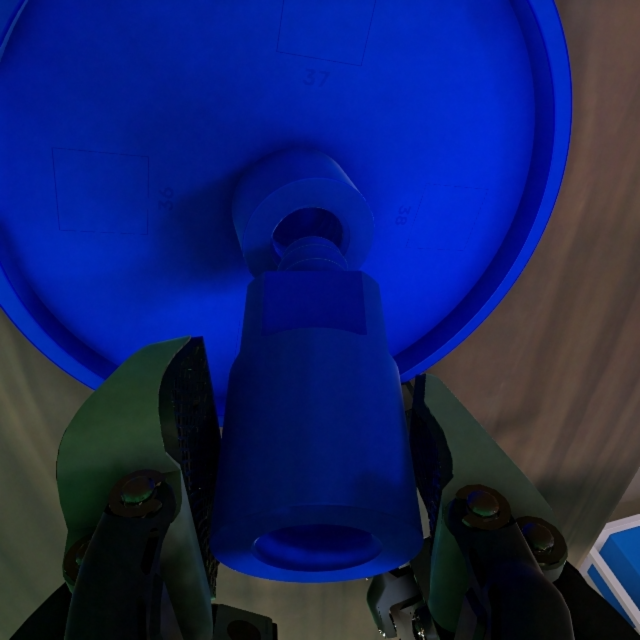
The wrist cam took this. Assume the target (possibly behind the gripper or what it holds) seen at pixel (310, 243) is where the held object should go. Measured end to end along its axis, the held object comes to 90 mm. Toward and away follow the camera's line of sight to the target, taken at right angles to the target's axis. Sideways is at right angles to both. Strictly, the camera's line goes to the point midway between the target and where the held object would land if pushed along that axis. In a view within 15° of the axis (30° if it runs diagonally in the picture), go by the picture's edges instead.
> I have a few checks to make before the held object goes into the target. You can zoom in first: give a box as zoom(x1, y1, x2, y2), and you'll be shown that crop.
zoom(110, 120, 490, 500)
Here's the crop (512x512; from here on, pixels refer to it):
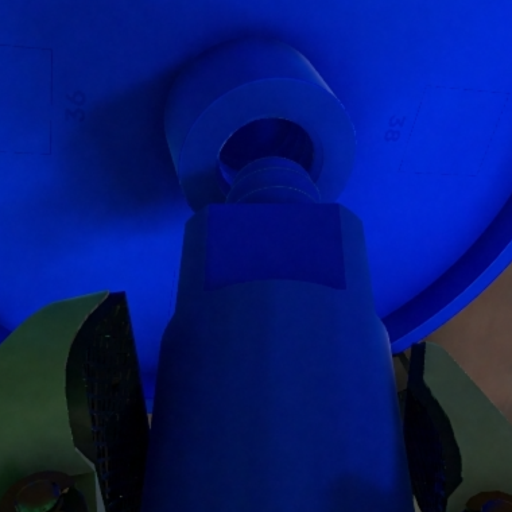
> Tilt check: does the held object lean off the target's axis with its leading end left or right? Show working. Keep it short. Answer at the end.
Leading end at [273, 182]
50 mm back along its center line: [275, 357]
If it were straight, that would be at [341, 321]
The difference has a component of 76.1 px left
At about 5.41 px/mm, that's 76.1 / 5.41 = 14.1 mm
Its rear end leans asin(14.1 / 50) = 16° that way, so its leading end points right
=> Right
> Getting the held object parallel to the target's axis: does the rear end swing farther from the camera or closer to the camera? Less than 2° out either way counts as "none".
Closer
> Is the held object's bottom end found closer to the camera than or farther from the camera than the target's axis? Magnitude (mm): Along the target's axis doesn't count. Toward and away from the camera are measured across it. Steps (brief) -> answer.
Leading end at [273, 182], target at [270, 166]
Gap along the axis ≈ 4.1 mm
Pushed straight in, it lands at [268, 174]
Its miss has a component of 6.4 px farther from the camera
Scale that way ≈ 3.55 px/mm
Offset = 6.4 / 3.55 = 1.8 mm
=> Farther, 1.8 mm
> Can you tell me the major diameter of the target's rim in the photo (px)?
109 px
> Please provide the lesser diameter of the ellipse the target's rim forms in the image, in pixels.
92 px
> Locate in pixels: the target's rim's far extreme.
[289, 206]
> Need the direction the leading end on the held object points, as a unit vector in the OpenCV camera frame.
[-0.02, -0.74, 0.68]
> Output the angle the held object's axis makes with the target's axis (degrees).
17°
